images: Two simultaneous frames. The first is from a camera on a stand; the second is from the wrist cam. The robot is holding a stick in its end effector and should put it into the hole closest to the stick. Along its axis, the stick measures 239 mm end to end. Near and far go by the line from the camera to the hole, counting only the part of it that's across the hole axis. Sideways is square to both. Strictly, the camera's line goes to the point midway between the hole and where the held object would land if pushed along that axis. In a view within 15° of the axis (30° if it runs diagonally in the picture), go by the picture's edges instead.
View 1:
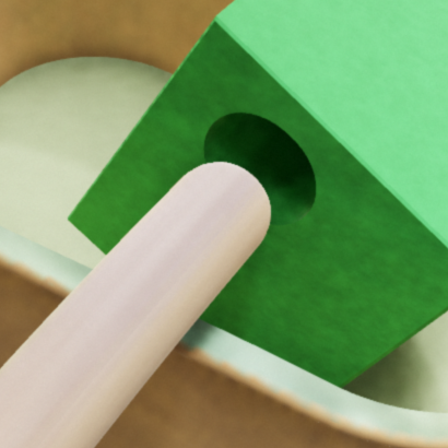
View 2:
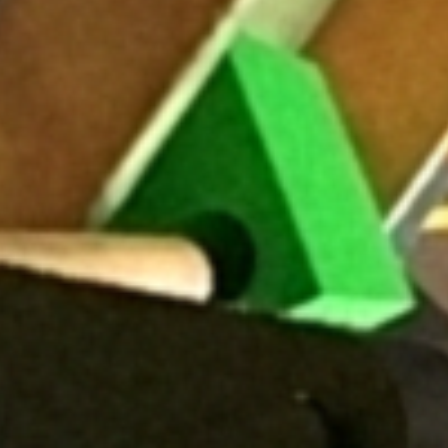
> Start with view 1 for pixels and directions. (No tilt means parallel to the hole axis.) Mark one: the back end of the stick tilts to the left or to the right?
right

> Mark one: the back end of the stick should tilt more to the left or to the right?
left

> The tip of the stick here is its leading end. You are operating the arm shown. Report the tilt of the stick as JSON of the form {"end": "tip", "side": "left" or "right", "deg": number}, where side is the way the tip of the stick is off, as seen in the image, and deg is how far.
{"end": "tip", "side": "left", "deg": 3}

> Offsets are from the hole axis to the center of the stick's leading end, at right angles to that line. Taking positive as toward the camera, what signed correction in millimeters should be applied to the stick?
-4 mm

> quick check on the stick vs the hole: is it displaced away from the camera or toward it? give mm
toward the camera, 4 mm

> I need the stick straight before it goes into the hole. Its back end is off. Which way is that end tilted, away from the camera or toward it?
Toward the camera.

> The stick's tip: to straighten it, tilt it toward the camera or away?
Toward, by 4°.
